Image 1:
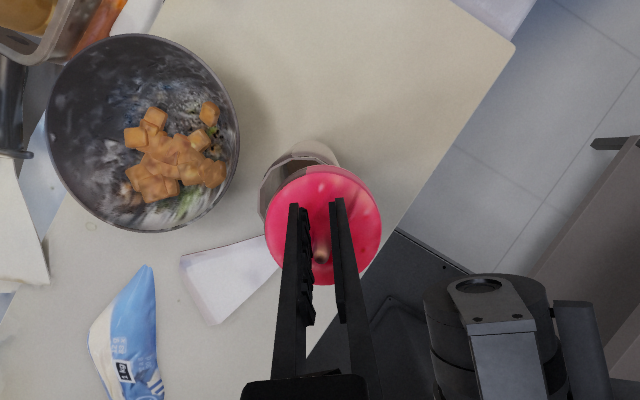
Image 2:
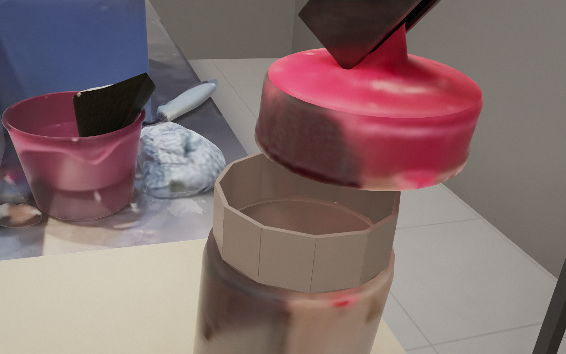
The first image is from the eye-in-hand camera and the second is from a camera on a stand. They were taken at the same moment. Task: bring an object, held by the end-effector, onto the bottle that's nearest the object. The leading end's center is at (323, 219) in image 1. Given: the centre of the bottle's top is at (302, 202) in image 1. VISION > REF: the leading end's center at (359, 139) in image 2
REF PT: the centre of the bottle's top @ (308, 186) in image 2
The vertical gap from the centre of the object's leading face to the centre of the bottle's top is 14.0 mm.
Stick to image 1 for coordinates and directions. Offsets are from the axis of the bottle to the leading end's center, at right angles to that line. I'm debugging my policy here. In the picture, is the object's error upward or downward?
Downward
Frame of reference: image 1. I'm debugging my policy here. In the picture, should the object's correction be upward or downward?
Upward
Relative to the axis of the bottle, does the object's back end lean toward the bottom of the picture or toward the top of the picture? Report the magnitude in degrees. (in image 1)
0°
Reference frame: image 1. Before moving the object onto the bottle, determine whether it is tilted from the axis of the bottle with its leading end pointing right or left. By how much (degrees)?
right, 1°
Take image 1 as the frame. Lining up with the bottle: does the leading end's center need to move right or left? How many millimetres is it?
left, 12.6 mm
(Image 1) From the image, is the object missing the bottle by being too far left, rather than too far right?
No
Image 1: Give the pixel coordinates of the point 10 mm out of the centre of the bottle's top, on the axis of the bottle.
(300, 205)
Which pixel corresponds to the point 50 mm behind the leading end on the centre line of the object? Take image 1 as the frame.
(318, 246)
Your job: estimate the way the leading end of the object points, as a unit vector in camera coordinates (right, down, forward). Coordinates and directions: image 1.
[0.04, -0.16, 0.99]
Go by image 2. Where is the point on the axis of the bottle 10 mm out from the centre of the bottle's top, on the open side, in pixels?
(311, 155)
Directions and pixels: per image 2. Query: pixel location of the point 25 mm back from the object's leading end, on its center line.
(370, 55)
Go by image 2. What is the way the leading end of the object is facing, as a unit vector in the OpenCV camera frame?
[-0.06, 0.88, 0.47]
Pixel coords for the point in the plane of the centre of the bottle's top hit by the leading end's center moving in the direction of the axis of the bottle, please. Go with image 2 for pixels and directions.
(353, 182)
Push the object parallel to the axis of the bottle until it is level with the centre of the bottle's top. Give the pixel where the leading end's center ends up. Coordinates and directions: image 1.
(323, 214)
